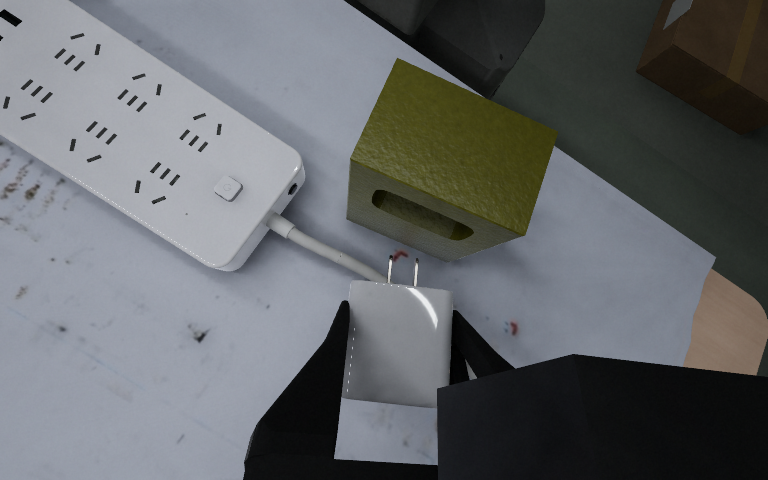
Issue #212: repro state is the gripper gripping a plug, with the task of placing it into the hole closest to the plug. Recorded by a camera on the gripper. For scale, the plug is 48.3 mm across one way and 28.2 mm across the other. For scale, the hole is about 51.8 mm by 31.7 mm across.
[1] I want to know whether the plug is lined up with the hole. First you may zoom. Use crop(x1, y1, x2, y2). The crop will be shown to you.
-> crop(230, 90, 540, 400)
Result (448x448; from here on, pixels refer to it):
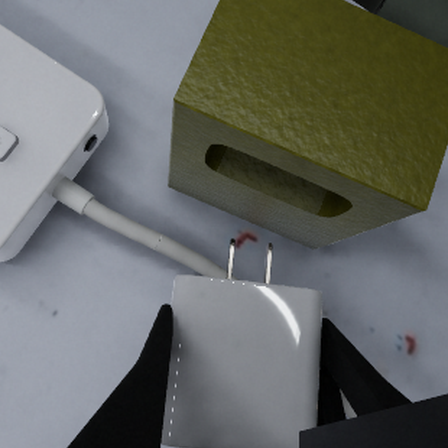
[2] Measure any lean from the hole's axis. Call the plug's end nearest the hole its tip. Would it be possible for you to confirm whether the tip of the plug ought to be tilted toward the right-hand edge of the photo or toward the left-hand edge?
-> It ought to be tilted toward the right-hand edge.
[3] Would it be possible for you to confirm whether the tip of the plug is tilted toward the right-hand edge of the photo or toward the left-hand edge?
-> It is tilted toward the left-hand edge.
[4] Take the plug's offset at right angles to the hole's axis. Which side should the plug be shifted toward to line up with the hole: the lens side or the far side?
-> the lens side
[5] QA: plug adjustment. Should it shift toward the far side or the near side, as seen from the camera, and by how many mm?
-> Near side, 3.9 mm
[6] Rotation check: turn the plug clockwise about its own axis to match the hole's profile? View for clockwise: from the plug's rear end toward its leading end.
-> yes
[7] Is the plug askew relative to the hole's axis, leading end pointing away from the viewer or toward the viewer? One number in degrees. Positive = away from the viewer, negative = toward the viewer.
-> 4
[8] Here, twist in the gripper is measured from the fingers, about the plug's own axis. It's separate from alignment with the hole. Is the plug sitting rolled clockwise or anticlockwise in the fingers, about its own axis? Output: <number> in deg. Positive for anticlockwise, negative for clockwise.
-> 8
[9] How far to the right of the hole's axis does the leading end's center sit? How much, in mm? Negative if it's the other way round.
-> -0.2
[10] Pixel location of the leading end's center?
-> (251, 241)
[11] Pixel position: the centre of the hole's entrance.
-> (275, 183)
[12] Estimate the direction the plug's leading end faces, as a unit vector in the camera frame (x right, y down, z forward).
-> [0.11, -0.95, 0.29]
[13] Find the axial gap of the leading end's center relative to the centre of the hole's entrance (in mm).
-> 21.2 mm
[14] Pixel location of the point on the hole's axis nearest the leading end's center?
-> (252, 239)
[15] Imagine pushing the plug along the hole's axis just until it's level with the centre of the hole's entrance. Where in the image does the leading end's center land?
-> (273, 186)
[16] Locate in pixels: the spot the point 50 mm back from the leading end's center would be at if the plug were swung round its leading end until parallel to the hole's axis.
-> (194, 383)
